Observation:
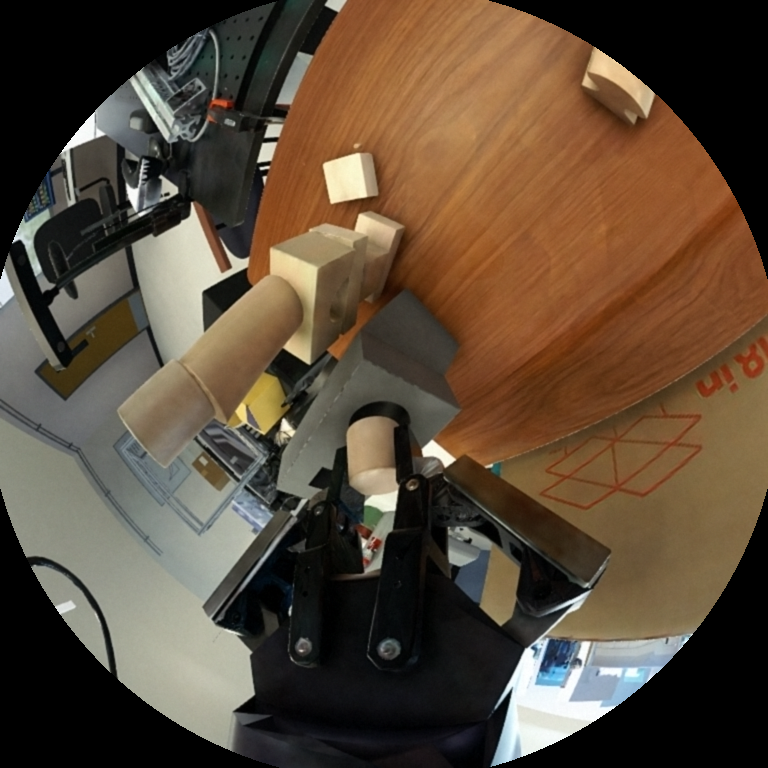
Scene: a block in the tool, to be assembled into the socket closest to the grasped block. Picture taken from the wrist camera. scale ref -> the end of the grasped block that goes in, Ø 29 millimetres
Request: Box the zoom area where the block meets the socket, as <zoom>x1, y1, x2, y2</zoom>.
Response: <zoom>310, 370, 440, 500</zoom>
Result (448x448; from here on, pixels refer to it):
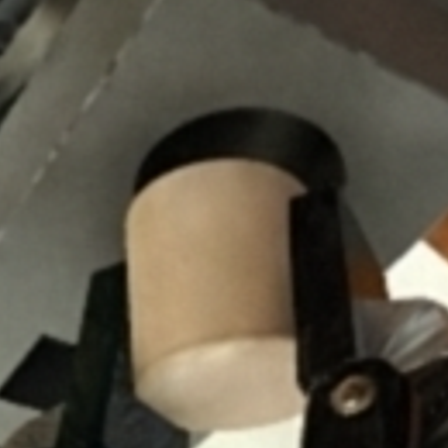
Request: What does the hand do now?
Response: Tilt the block's back end 8.0° to the near side, pivoting on its leading end. Move the block 4 mm right and 2 mm to the near side. Then guide it straight in.
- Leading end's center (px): x=219, y=217
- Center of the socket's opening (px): x=241, y=191
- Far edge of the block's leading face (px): x=226, y=268
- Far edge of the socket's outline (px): x=249, y=263
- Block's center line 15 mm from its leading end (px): x=229, y=299
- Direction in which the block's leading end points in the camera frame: [-0.13, -0.68, 0.72]
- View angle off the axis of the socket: 44.0°
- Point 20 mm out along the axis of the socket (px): x=255, y=289
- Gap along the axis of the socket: 3 mm
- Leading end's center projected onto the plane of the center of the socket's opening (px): x=217, y=205
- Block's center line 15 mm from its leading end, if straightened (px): x=228, y=291
